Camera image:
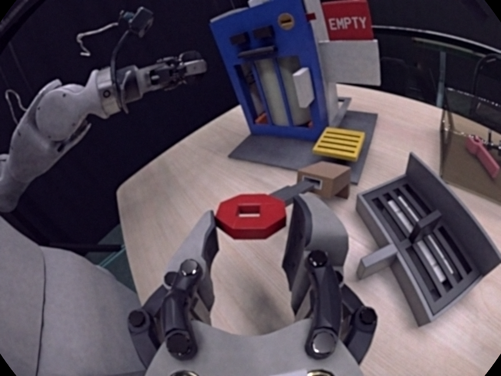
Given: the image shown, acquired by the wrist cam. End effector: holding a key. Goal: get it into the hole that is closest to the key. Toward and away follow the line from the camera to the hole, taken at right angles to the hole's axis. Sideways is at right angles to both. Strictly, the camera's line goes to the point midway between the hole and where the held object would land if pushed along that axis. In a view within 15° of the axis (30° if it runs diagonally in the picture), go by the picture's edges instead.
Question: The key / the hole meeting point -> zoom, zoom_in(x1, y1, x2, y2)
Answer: zoom_in(250, 130, 350, 230)
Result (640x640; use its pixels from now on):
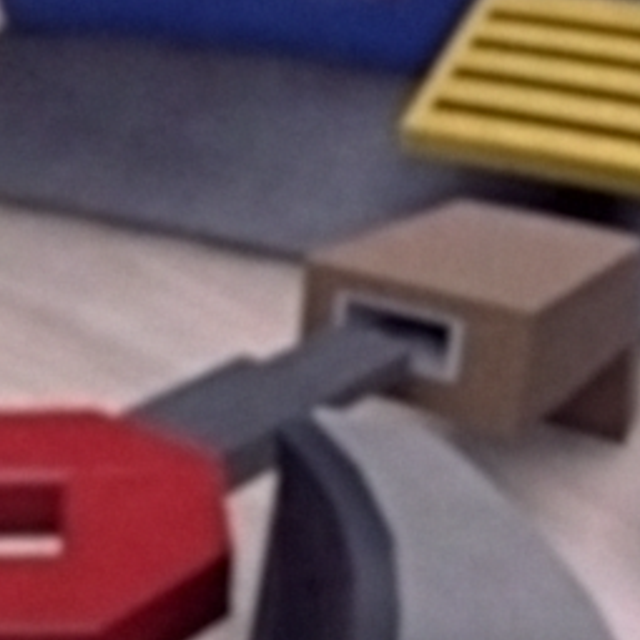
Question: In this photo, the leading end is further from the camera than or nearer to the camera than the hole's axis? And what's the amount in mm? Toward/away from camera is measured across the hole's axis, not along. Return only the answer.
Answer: 0.4 mm nearer
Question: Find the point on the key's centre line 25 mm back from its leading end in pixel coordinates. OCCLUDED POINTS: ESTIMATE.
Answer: [263, 406]
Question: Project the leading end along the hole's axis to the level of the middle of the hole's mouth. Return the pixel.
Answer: [397, 335]
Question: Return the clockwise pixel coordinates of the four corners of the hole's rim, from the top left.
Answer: [344, 296], [453, 323], [447, 376], [339, 347]
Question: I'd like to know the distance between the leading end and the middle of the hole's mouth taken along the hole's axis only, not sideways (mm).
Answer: 4.9
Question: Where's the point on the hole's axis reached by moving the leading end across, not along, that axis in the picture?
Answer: [379, 344]
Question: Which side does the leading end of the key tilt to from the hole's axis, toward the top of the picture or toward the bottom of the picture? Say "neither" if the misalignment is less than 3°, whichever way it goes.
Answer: neither
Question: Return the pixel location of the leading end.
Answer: [381, 343]
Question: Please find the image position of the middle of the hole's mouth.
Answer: [395, 335]
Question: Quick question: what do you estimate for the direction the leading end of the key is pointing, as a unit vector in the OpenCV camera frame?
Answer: [0.74, -0.30, 0.59]
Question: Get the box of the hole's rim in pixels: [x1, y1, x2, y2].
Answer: [339, 296, 453, 376]
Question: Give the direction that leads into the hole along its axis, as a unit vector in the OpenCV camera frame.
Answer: [0.67, -0.24, 0.70]
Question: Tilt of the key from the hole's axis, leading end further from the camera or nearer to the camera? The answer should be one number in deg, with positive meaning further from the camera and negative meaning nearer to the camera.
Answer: -8
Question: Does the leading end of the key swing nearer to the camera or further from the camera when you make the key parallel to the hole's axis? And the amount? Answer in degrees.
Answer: 8° further
